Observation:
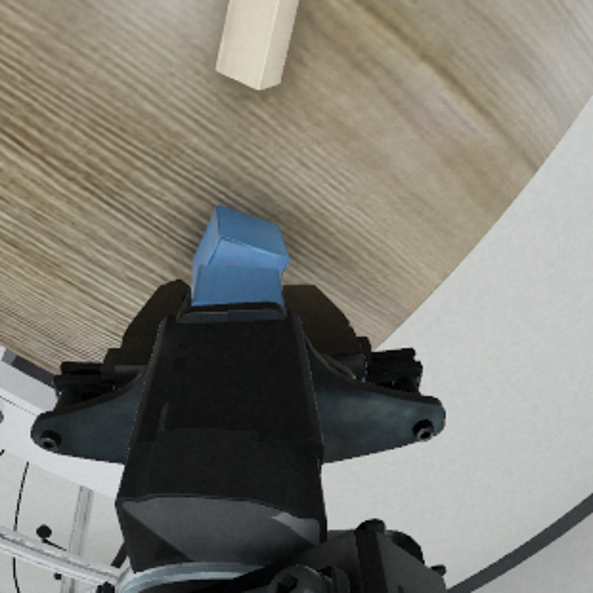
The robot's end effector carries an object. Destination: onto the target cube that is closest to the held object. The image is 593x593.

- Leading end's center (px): x=236, y=300
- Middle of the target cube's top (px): x=240, y=279
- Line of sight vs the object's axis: 29°
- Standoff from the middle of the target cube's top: 14.1 mm
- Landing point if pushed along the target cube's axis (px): x=234, y=279
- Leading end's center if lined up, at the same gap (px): x=243, y=301
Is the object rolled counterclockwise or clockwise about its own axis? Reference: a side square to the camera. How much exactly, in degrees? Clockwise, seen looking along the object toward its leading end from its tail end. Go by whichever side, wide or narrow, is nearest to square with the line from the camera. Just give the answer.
Clockwise, 3°
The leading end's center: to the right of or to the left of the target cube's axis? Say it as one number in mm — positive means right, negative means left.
-2.6
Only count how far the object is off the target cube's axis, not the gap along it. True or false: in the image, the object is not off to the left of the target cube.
False
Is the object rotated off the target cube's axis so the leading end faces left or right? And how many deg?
Right, 3°
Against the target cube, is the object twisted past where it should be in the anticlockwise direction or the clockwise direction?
anticlockwise
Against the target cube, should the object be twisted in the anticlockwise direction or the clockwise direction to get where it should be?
clockwise
